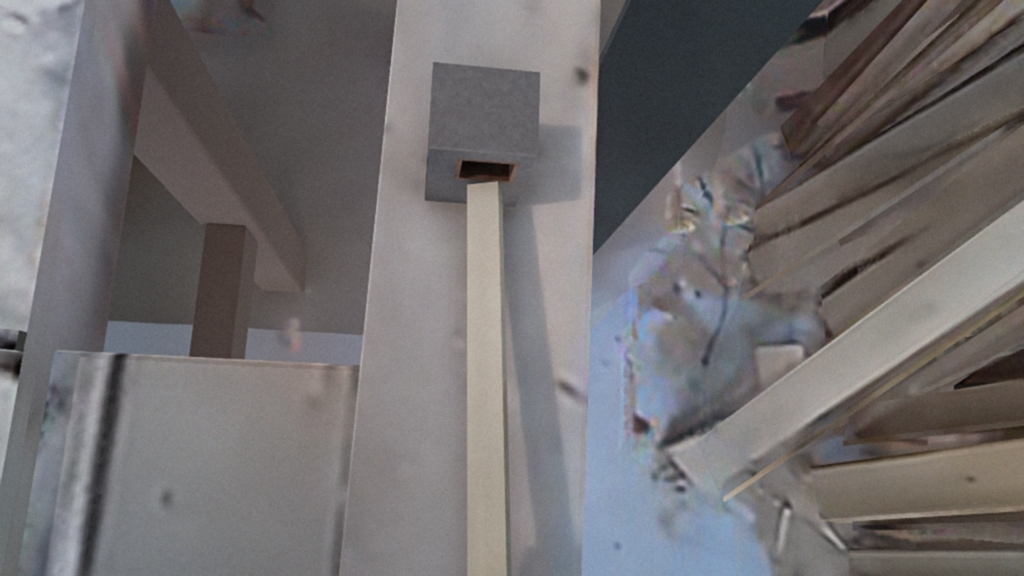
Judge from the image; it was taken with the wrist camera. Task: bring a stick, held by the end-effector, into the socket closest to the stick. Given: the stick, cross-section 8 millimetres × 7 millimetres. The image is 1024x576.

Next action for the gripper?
Tilt the stick's back end 3° left and 14° farther from the camera, pivoting on its leading end. Twist it 16° clockwise, as seen from its back end. Shift the stick 5.1 mm closer to the camera. Then push it straight in.

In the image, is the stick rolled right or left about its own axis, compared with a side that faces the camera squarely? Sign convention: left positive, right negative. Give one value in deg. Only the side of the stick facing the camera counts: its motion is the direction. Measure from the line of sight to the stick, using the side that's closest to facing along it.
10

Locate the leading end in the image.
x=484, y=190

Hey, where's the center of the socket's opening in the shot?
x=486, y=171

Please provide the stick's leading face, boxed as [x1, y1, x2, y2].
[467, 181, 502, 199]

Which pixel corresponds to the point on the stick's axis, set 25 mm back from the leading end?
x=486, y=276

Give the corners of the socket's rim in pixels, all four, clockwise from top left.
x=462, y=160, x=515, y=164, x=508, y=181, x=458, y=177

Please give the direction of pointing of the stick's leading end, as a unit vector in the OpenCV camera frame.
[-0.03, -0.90, 0.44]

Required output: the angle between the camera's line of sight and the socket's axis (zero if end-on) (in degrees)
69

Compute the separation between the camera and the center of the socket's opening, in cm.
19.6 cm

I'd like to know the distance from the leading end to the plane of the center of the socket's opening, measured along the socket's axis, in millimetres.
3.3

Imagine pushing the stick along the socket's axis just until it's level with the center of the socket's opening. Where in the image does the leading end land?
x=485, y=178
